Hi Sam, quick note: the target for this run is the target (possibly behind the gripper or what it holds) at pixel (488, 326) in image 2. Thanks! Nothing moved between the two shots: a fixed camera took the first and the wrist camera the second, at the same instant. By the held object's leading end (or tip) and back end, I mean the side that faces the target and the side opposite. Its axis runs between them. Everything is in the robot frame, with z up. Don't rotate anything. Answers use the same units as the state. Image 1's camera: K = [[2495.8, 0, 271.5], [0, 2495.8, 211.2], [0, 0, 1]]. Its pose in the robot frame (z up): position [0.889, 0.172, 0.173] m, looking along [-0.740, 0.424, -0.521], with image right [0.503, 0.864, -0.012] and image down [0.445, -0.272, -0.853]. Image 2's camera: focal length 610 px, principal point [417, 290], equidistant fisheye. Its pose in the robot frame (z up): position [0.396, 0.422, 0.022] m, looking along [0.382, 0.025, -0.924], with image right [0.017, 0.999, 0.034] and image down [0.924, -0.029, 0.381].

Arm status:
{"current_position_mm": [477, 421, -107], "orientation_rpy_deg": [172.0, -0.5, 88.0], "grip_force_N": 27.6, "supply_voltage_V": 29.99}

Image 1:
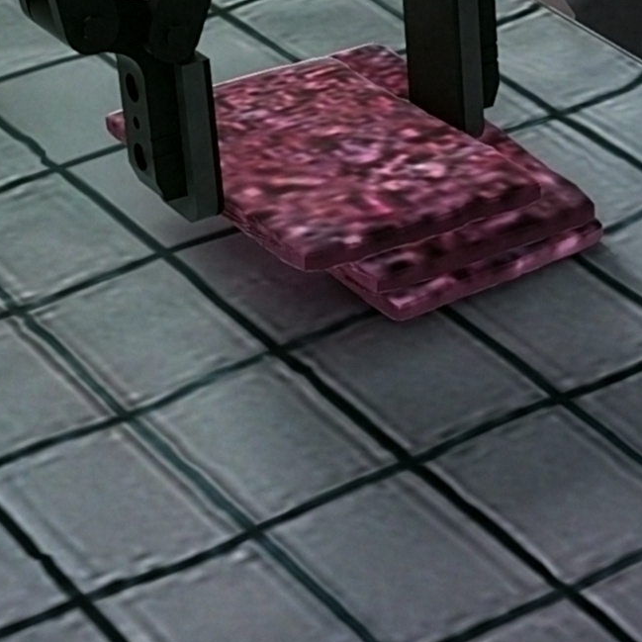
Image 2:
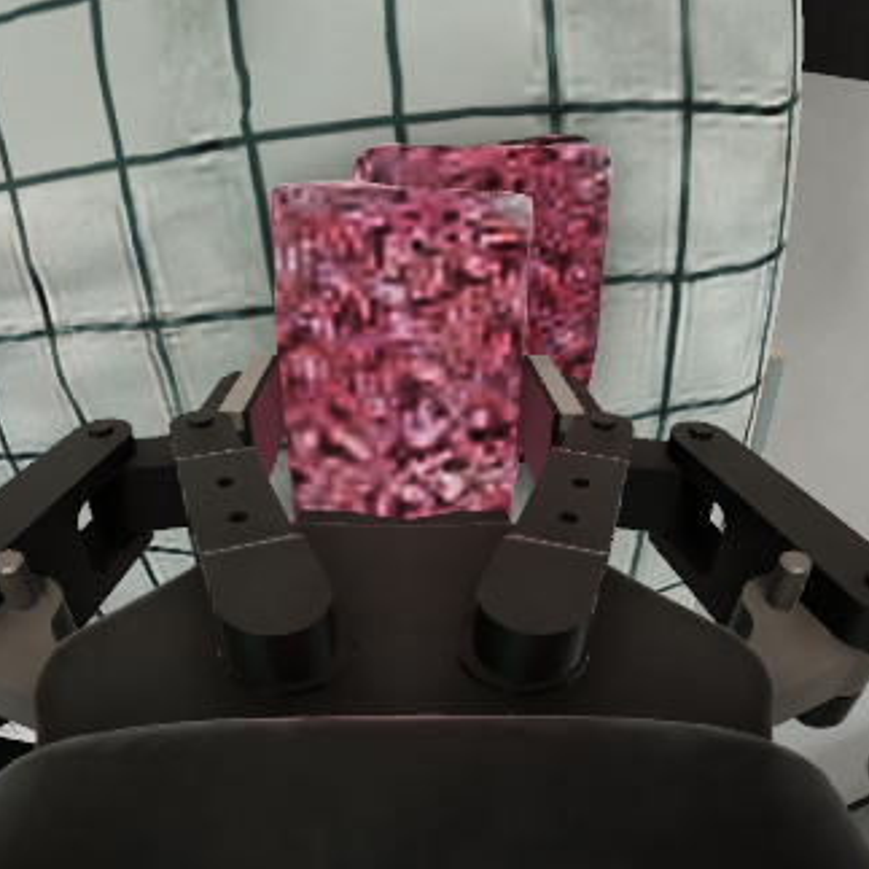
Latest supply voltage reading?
29.99 V

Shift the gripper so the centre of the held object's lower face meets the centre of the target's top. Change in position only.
[-10, 23, -8]
